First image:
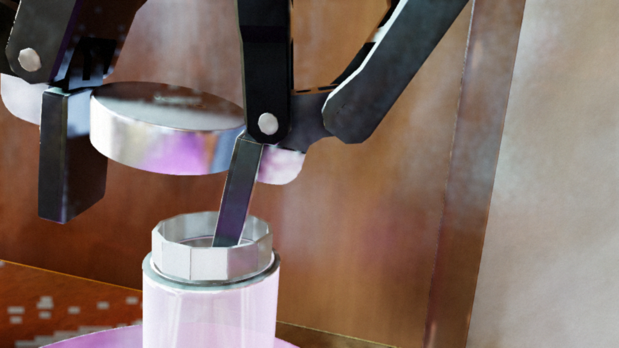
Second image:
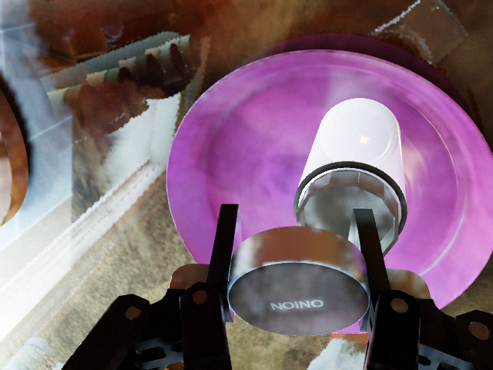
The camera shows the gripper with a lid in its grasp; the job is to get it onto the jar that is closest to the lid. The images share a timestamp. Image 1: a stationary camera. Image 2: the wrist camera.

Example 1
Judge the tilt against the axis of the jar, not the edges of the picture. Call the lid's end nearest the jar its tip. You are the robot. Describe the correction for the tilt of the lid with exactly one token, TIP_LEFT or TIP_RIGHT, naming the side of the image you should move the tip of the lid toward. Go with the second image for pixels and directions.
TIP_RIGHT
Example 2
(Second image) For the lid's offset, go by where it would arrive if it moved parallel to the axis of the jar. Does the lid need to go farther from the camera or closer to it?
Closer to the camera, by 2.0 mm.
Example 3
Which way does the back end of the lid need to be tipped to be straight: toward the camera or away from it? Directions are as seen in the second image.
The back end needs to be tipped toward the camera.
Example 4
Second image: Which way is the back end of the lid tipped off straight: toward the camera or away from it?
The back end is tipped away from the camera.
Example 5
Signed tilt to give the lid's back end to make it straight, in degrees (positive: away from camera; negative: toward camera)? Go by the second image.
-14°
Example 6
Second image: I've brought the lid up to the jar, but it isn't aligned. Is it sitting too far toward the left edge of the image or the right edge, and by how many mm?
The left edge, 13.3 mm
